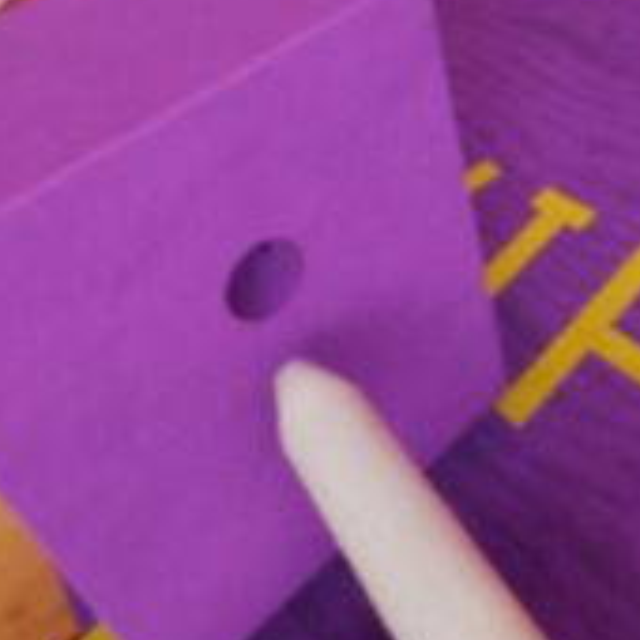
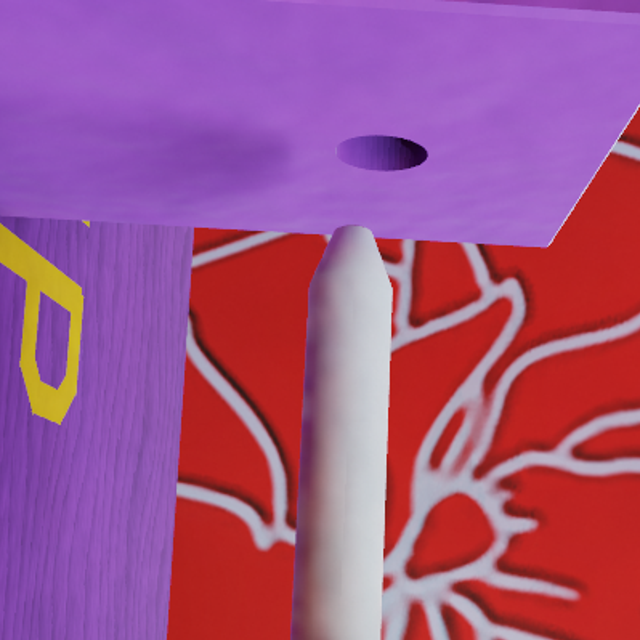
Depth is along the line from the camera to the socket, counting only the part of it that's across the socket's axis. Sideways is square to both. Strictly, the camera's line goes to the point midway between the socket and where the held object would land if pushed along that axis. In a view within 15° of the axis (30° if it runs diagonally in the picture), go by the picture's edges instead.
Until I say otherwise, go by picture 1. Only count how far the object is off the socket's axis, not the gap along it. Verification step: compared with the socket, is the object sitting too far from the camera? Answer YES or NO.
YES
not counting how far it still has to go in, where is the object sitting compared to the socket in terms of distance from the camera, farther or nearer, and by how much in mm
farther, 1.4 mm
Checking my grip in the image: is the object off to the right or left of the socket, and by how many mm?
Left, 4.5 mm
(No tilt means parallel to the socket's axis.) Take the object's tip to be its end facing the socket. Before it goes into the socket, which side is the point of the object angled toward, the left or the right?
It's angled toward the right.
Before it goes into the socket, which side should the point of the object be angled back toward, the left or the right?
It should be angled back toward the left.
